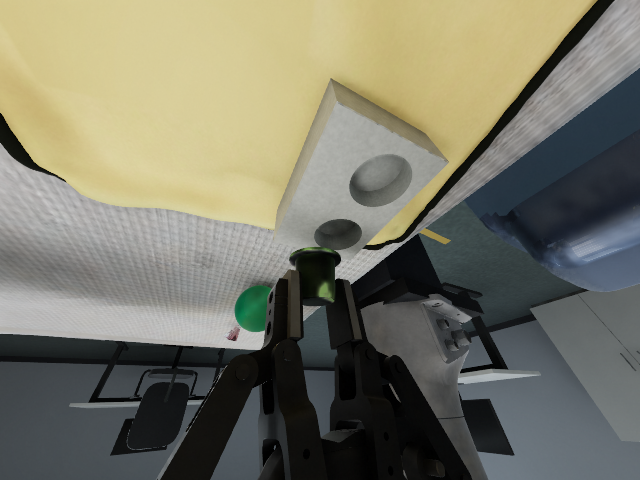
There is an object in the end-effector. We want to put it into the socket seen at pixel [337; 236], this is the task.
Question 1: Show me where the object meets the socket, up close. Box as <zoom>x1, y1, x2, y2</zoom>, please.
<zoom>200, 180, 390, 370</zoom>
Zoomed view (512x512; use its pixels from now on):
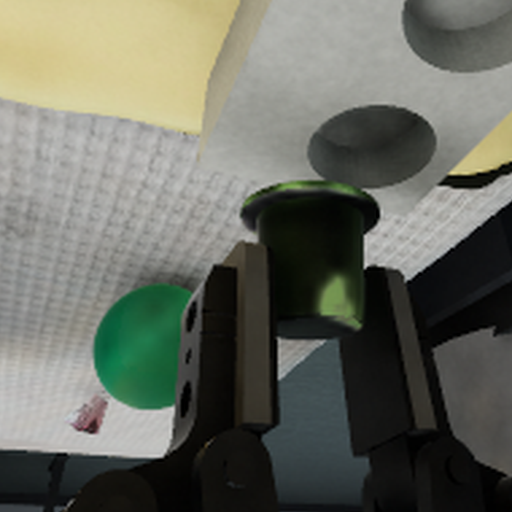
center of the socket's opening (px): (371, 150)
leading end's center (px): (310, 212)
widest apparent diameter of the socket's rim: 130 px
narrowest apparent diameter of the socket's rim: 83 px
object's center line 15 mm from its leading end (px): (310, 271)
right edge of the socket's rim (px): (436, 145)
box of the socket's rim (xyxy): [307, 104, 436, 189]
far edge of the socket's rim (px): (372, 189)
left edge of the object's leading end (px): (241, 215)
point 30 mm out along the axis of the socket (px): (383, 242)
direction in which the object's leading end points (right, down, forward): [-0.02, -0.86, 0.51]
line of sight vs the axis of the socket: 50.0 degrees
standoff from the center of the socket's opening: 24.3 mm
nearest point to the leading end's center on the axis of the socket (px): (381, 223)
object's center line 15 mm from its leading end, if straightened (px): (312, 266)
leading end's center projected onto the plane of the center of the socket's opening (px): (308, 139)
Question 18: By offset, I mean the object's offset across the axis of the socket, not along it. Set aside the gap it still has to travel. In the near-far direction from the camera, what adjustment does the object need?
Move it farther from the camera.
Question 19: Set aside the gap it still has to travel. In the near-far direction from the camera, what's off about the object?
It's too near the camera.
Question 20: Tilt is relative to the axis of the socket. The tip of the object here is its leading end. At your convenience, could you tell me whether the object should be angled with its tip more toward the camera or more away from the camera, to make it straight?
Away
